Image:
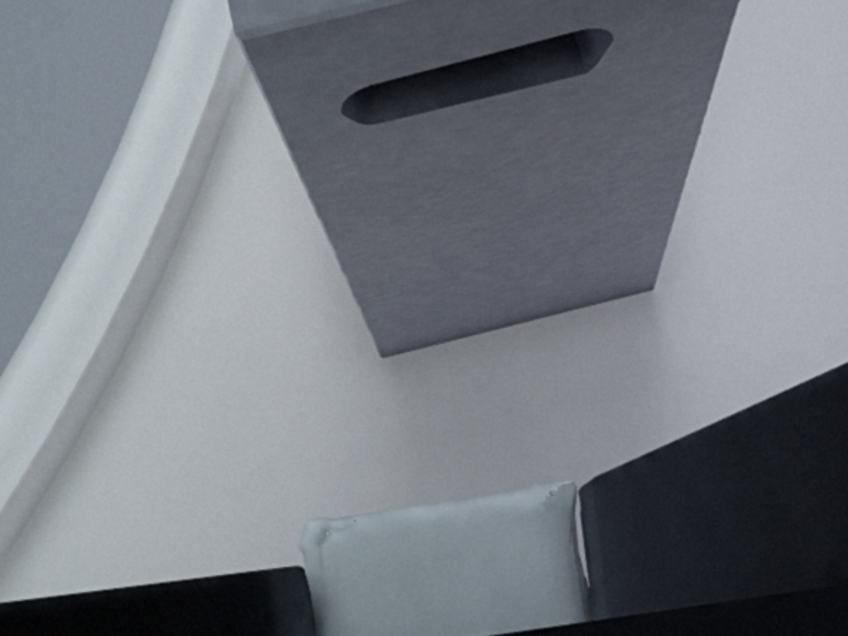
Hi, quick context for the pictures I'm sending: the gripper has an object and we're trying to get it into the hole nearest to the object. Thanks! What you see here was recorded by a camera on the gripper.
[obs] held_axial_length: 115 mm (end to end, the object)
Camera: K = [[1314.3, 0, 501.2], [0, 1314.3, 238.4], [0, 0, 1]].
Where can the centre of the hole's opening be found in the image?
(477, 78)

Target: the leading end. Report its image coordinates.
(436, 496)

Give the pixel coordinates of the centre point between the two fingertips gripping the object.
(454, 612)

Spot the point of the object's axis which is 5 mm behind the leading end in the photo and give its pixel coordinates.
(443, 559)

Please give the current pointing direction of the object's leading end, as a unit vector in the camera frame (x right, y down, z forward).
[-0.13, -0.91, 0.40]

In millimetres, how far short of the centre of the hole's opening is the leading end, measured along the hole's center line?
33.7 mm

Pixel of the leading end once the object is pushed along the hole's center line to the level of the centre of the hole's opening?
(347, 123)

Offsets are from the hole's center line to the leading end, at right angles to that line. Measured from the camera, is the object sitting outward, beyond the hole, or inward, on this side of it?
Outward

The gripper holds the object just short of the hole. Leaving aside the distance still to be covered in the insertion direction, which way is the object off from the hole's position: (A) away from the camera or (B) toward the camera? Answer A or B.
A

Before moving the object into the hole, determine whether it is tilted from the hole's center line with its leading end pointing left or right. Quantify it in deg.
Right, 6 degrees

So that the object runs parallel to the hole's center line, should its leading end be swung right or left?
Left

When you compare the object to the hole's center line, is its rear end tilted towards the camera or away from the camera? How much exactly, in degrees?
Towards, 4 degrees

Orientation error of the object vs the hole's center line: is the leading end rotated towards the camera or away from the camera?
Away

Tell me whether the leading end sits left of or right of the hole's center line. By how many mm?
Left, 11.9 mm

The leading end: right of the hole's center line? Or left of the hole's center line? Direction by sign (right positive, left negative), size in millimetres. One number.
-11.9
